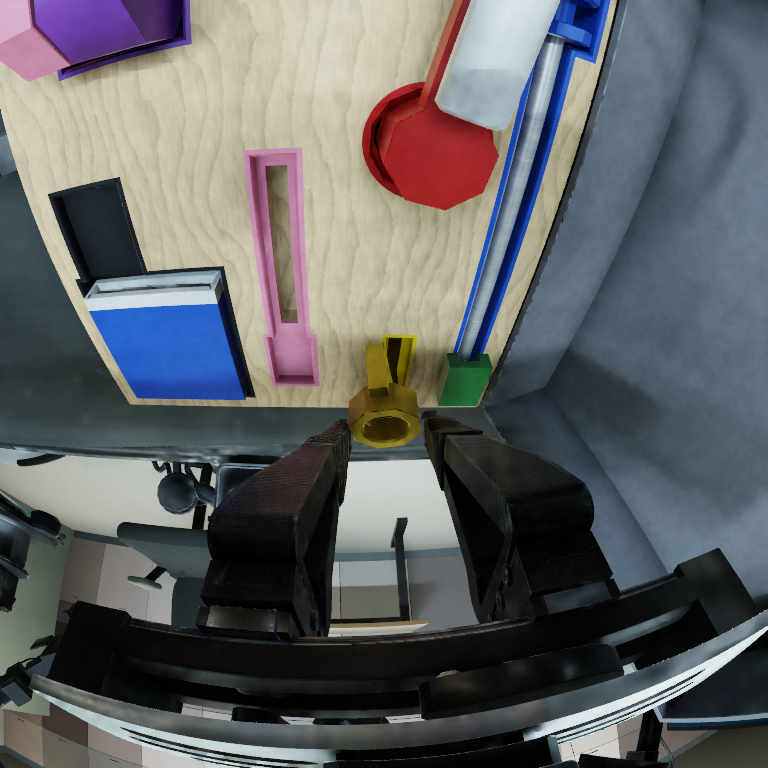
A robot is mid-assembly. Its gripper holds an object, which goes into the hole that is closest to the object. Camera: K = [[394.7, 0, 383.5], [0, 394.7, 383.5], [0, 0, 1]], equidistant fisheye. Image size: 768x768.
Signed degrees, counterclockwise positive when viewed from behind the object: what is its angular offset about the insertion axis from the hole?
+14
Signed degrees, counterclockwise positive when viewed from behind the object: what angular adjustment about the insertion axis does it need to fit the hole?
-14
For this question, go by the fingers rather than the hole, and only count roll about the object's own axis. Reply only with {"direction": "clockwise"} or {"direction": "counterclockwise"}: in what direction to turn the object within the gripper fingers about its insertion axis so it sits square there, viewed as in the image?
{"direction": "clockwise"}
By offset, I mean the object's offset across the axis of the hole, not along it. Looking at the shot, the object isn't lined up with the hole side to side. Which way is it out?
Left
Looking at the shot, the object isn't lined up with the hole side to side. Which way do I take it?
Right
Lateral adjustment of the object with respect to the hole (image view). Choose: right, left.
Right
